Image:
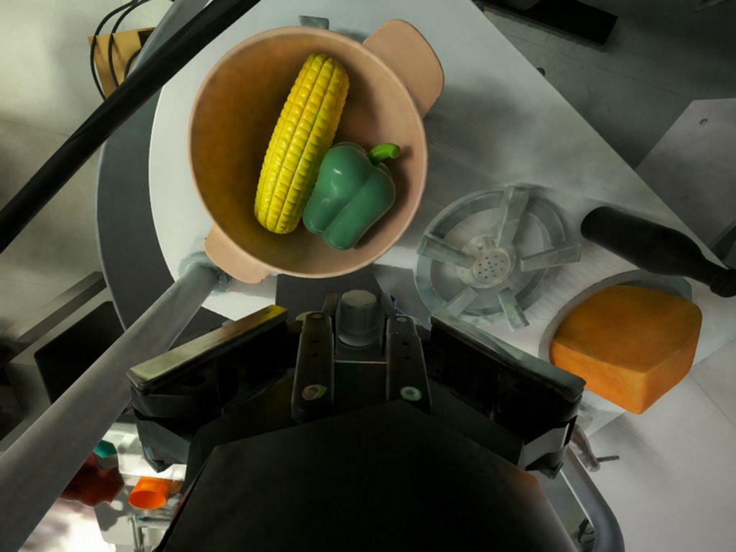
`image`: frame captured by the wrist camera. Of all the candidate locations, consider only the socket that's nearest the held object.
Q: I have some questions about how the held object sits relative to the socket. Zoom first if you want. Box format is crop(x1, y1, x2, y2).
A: crop(310, 280, 410, 380)
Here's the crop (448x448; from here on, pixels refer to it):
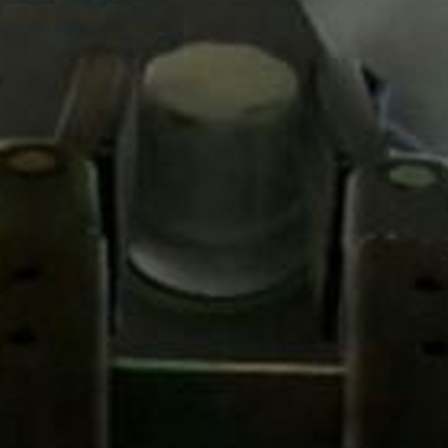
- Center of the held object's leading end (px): (218, 236)
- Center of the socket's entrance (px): (218, 228)
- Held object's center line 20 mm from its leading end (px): (219, 107)
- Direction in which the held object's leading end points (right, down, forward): [-0.02, 0.89, 0.46]
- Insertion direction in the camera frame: [0.03, 0.88, 0.48]
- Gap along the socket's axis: 2.4 mm
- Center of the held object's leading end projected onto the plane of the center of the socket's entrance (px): (219, 250)
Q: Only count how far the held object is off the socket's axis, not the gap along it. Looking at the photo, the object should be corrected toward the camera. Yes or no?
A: No
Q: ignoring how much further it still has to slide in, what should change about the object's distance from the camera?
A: make it farther
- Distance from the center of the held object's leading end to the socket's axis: 4.6 mm
